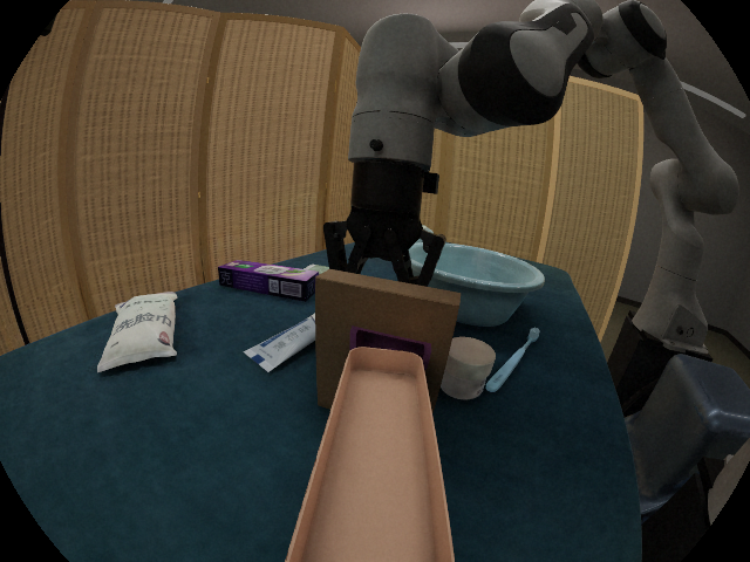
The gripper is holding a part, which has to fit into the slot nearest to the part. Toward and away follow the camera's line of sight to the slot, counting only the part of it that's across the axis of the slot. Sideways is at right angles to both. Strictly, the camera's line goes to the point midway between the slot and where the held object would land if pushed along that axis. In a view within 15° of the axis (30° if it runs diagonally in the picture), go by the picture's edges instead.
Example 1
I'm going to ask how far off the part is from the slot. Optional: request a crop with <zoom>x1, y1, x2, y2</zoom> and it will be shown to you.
<zoom>180, 172, 570, 562</zoom>
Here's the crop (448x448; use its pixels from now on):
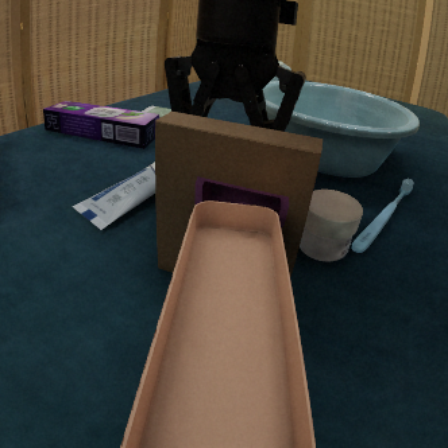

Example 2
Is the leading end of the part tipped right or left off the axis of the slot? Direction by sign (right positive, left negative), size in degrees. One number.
-12

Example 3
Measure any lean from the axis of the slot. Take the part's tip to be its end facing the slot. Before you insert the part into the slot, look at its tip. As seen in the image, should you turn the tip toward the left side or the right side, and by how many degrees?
The right side, 12 degrees

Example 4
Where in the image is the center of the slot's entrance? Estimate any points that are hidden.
(239, 203)

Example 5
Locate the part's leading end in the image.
(235, 215)

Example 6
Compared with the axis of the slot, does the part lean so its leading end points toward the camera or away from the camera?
Away

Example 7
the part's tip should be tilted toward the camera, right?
yes

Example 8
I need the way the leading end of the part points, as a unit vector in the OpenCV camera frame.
[0.06, -0.23, 0.97]

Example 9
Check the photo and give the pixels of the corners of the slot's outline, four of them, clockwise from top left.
(202, 180), (282, 198), (276, 224), (201, 206)

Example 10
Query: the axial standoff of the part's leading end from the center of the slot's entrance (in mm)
11.8 mm

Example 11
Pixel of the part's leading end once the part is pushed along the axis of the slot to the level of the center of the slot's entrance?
(240, 206)
